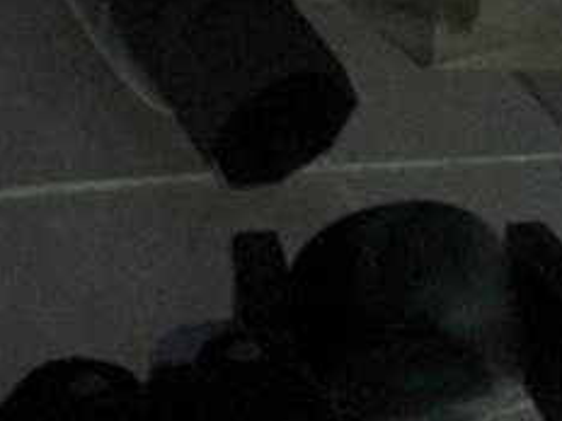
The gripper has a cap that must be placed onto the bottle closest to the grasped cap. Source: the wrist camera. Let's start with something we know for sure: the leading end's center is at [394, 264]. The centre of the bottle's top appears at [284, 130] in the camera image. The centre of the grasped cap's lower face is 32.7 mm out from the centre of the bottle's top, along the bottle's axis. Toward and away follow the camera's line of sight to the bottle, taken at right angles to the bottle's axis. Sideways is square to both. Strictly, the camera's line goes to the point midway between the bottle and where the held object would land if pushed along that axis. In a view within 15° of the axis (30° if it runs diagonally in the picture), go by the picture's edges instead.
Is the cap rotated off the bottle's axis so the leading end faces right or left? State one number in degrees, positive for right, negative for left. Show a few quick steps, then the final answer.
Leading end at [394, 264]
20 mm back along its center line: [414, 372]
If it were straight, that would be at [461, 363]
The difference has a component of 44.1 px left
At about 6.54 px/mm, that's 44.1 / 6.54 = 6.7 mm
Its tail end leans asin(6.7 / 20) = 20° that way, so its leading end points right
So: 20
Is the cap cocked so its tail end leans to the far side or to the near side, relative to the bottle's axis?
near side
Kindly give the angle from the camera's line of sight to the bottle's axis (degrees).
58
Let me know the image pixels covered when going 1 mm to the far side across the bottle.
3.0
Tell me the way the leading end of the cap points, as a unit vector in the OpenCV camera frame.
[-0.05, -0.81, 0.58]
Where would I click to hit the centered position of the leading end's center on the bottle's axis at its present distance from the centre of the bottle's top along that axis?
[382, 271]
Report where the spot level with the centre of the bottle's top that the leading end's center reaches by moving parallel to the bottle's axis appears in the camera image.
[296, 124]
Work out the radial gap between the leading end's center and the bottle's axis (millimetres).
2.3
